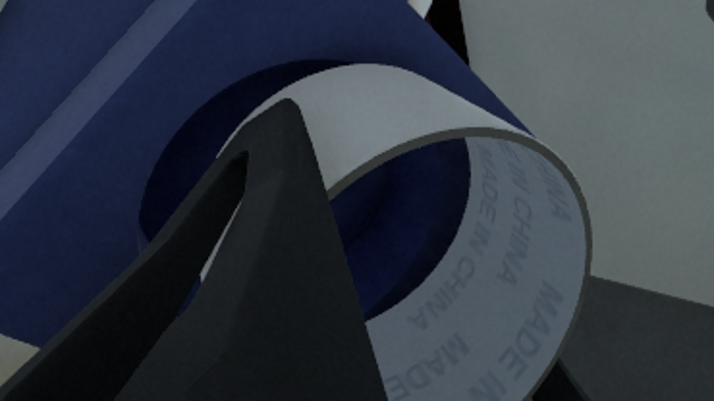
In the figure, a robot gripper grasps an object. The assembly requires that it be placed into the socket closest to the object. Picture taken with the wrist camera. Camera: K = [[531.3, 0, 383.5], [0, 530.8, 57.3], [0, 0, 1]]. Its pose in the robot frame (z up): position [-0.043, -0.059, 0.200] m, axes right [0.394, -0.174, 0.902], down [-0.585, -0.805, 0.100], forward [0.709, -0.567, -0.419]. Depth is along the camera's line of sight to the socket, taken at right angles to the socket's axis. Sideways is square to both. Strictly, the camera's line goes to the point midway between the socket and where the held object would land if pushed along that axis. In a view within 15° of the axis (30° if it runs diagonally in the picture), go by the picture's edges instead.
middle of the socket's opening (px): x=308, y=210
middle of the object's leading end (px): x=352, y=208
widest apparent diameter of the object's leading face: 310 px
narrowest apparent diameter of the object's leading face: 245 px
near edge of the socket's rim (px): x=214, y=95
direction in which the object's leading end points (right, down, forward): [-0.42, -0.23, 0.87]
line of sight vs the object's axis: 37 degrees
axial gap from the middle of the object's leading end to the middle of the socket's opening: 3.5 mm
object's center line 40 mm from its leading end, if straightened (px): x=430, y=298

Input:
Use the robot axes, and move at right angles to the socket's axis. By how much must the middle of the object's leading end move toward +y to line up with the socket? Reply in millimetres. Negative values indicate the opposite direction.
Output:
4.0

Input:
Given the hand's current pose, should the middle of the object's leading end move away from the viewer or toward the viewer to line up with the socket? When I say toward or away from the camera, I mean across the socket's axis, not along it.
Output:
toward

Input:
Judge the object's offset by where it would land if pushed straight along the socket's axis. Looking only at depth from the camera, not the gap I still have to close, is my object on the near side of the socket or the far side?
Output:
It's on the far side.

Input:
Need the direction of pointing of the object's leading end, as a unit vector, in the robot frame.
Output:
[0.59, -0.23, -0.77]

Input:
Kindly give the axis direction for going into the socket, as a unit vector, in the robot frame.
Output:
[0.56, -0.24, -0.79]

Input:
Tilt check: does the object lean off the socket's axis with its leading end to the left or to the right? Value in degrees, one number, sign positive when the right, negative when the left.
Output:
2

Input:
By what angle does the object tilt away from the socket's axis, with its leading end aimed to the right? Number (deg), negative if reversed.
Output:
2
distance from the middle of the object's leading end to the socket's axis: 11.2 mm
